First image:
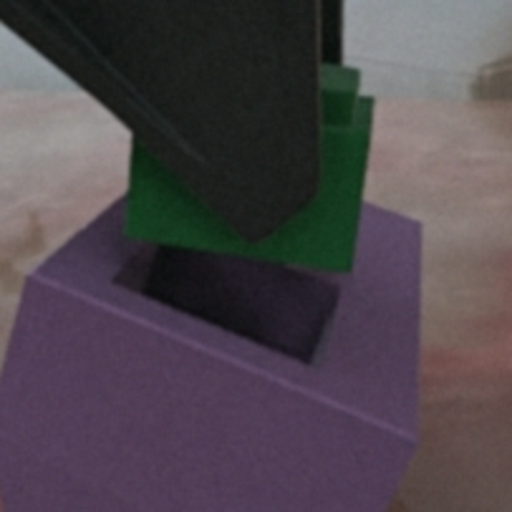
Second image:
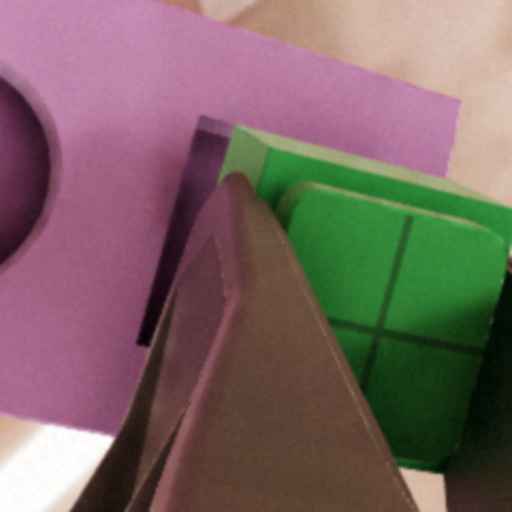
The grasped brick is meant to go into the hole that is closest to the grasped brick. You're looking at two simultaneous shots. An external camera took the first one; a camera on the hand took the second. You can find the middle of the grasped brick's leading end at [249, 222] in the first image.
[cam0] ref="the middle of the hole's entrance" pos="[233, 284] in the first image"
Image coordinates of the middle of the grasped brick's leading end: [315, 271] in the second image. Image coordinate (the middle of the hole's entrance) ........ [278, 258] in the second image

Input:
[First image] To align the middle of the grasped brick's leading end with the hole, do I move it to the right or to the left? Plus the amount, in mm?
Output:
1.0 mm right
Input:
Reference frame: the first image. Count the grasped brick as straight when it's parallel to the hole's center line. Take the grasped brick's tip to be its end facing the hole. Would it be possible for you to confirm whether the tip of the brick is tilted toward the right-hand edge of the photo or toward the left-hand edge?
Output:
It is tilted toward the right-hand edge.
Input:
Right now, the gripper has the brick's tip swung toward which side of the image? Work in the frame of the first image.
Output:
Right
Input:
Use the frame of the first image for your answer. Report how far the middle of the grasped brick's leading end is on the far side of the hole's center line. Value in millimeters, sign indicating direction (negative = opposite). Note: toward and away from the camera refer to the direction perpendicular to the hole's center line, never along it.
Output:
-1.5
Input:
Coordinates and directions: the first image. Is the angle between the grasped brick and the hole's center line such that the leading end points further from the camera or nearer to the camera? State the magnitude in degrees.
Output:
1° nearer
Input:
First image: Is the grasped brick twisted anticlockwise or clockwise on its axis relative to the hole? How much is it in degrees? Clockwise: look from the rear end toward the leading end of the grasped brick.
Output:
2° anticlockwise
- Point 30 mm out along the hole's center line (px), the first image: [295, 112]
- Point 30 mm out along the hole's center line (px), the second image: [361, 269]
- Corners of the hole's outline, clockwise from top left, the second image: [199, 114], [404, 175], [356, 401], [133, 353]
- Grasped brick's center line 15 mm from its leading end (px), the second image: [351, 306]
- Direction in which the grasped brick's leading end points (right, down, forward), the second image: [-0.29, -0.03, 0.96]
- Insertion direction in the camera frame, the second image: [-0.36, 0.18, 0.92]
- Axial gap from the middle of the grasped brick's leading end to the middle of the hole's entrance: 11.5 mm
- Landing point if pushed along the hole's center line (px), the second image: [286, 266]
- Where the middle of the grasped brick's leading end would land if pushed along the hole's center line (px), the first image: [226, 286]
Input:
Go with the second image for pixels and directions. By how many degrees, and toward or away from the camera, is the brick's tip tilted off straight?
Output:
2 degrees, away from the camera.
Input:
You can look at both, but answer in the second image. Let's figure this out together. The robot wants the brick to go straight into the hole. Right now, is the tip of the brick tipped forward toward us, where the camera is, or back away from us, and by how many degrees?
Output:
Back away from us, 2 degrees.
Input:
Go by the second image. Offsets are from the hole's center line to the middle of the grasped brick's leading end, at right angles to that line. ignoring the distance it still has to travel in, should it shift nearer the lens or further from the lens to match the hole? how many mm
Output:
nearer the lens, 1.5 mm
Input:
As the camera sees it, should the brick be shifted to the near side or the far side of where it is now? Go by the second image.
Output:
the near side
